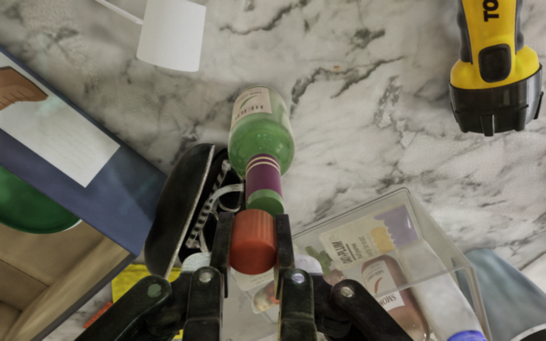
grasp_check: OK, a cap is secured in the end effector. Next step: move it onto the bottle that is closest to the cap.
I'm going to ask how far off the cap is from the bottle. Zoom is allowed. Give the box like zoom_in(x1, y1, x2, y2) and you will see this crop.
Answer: zoom_in(190, 170, 310, 290)
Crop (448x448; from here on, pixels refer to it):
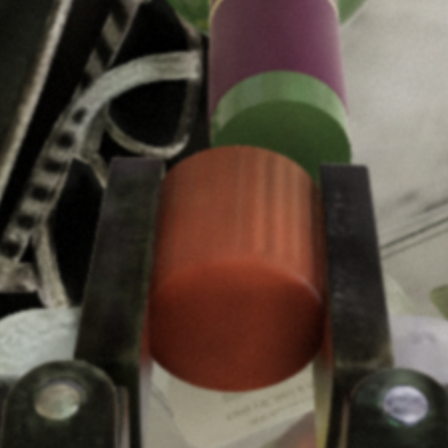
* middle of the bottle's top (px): (281, 158)
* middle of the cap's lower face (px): (237, 213)
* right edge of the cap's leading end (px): (324, 211)
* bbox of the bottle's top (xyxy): [210, 100, 351, 214]
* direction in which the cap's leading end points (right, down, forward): [-0.03, -0.51, 0.86]
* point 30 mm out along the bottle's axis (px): (288, 306)
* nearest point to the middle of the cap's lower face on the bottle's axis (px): (283, 204)
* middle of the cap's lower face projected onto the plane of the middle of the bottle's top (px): (237, 167)
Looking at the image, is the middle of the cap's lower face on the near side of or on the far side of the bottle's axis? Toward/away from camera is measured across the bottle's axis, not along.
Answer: far side
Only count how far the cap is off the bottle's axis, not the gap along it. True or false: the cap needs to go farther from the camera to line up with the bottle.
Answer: False
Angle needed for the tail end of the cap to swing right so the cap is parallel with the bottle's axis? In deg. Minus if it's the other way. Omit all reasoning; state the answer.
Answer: 1
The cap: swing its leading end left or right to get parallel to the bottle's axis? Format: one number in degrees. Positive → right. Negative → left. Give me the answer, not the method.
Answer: -1
